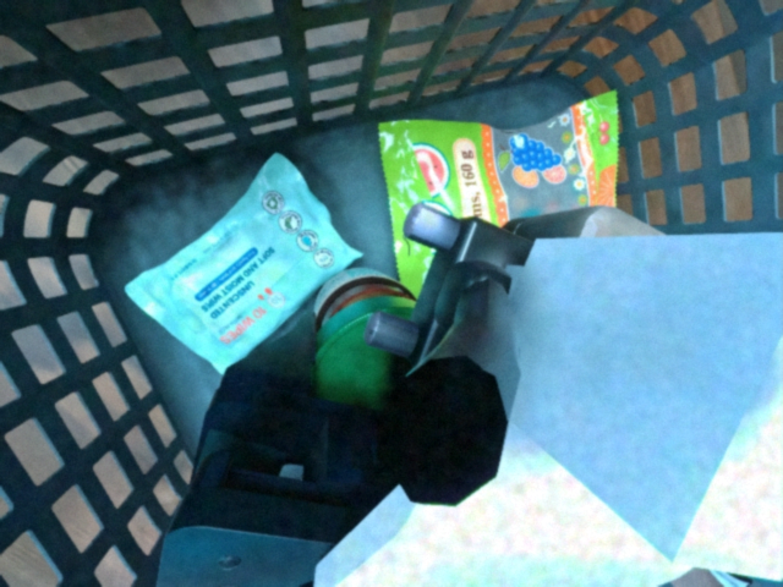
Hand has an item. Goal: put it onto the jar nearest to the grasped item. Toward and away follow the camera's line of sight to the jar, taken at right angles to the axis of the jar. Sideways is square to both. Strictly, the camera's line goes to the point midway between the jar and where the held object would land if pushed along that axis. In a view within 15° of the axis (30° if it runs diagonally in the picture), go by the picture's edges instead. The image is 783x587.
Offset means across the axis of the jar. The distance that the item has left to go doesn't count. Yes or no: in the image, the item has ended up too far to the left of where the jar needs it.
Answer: Yes
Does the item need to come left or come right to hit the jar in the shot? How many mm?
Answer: Right, 4 mm
